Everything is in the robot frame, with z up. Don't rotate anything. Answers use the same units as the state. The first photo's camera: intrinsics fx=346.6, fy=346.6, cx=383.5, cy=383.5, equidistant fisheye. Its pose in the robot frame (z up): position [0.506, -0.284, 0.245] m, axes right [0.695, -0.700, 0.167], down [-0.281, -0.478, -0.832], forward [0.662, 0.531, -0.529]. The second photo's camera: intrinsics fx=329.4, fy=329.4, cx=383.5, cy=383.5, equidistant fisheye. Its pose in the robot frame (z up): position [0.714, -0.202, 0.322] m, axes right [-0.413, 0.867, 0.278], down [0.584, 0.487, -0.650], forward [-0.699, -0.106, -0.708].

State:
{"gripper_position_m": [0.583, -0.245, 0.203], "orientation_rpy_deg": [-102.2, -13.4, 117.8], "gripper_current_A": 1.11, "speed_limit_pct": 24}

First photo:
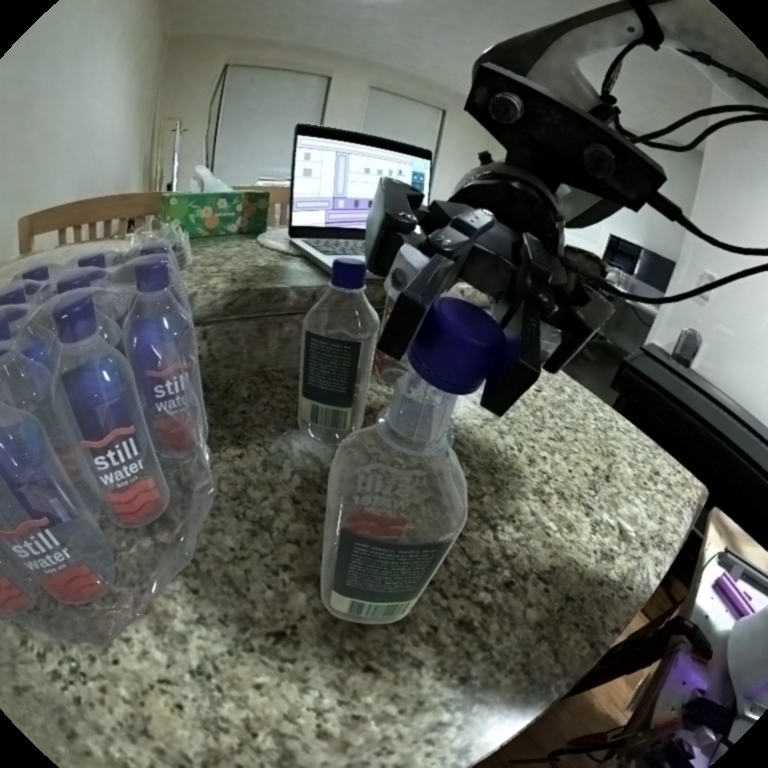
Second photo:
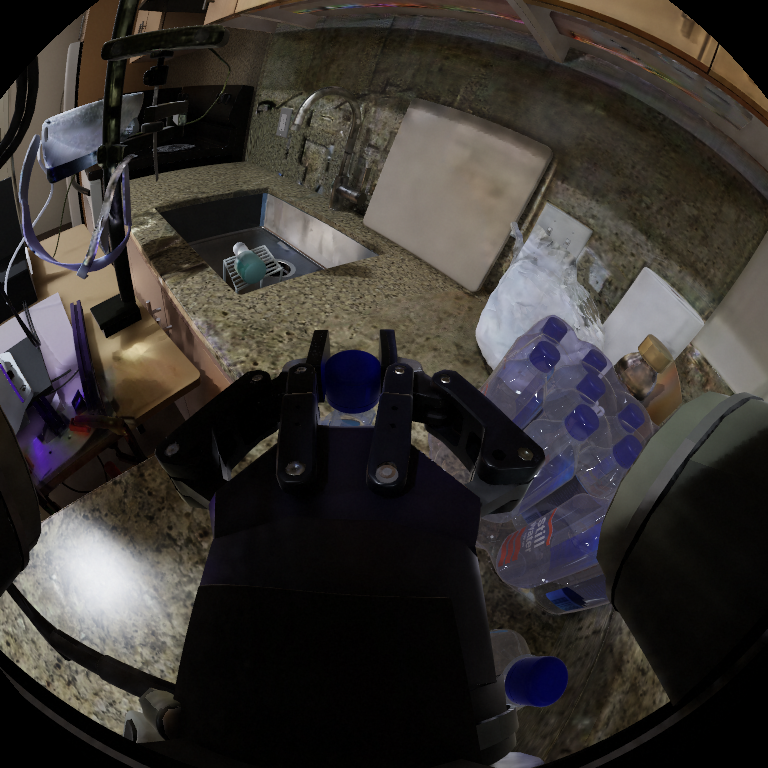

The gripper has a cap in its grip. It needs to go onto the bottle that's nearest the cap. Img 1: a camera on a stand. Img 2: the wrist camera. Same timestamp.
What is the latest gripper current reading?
1.11 A

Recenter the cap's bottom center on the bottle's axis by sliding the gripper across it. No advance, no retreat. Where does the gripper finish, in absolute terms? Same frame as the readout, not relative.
[0.583, -0.241, 0.203]

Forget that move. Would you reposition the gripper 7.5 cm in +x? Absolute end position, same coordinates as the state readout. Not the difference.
[0.658, -0.245, 0.203]
